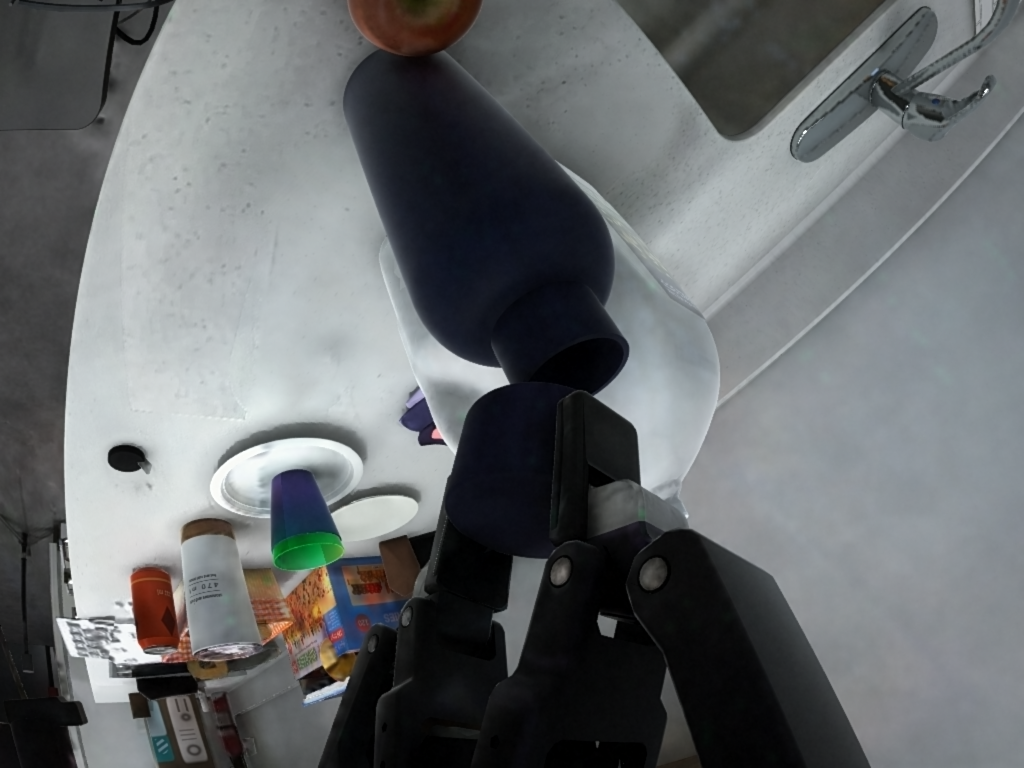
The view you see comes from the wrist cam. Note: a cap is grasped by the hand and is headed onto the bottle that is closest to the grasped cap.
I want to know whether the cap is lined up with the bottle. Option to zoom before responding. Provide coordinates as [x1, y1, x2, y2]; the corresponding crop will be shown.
[370, 180, 780, 590]
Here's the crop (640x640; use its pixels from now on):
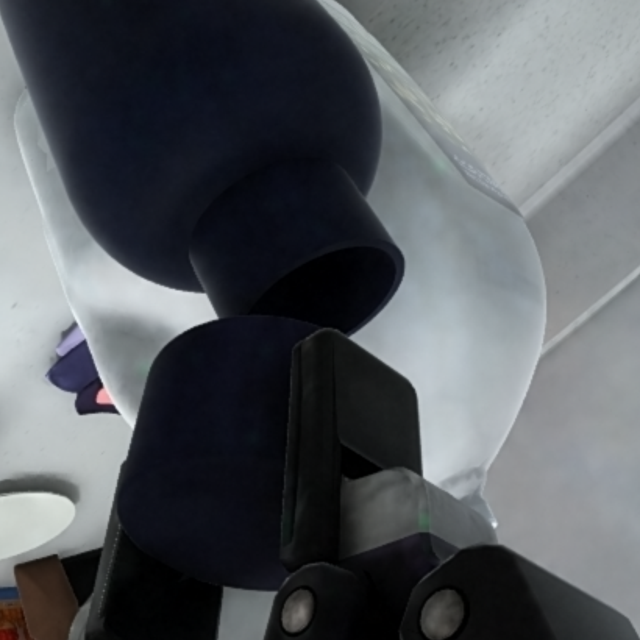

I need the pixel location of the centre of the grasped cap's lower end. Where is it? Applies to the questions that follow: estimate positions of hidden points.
[267, 398]

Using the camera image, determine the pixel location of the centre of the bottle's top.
[320, 306]

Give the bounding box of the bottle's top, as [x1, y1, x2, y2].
[231, 237, 404, 364]

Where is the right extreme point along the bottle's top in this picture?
[405, 259]

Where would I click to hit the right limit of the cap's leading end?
[383, 375]

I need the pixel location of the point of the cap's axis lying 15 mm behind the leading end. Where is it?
[258, 468]

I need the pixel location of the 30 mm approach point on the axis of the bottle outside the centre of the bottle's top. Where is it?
[397, 440]

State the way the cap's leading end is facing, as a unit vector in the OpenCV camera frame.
[0.13, -0.70, 0.70]

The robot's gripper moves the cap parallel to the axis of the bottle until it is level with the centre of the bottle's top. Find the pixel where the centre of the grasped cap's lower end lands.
[237, 339]

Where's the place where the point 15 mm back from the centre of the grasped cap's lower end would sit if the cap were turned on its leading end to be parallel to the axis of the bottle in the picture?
[303, 471]

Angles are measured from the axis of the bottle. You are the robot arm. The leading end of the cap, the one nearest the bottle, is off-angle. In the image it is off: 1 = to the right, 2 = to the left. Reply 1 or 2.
1

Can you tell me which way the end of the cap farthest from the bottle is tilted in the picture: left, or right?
Left

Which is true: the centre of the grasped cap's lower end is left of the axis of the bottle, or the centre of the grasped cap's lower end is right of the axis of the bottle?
left

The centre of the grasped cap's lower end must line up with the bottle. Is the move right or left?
right

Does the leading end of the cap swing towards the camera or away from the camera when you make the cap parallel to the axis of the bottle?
towards
